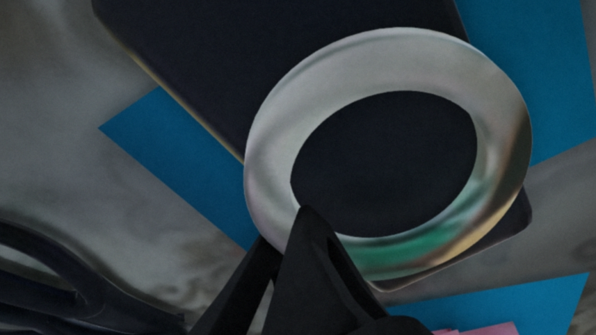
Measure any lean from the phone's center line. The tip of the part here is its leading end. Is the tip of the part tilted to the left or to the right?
The tip is tilted to the left.

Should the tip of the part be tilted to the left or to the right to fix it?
The tip should be tilted to the right.

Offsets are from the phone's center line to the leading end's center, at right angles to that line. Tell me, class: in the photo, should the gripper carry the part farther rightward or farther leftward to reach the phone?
It should carry it farther leftward.

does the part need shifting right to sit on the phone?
no

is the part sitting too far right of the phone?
yes

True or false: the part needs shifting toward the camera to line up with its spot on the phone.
True

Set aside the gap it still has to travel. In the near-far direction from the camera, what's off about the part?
It's too far from the camera.

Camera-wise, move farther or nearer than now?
Nearer

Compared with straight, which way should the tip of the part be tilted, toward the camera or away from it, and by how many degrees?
Toward the camera, 4°

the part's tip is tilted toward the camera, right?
no

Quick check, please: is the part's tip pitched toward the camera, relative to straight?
No
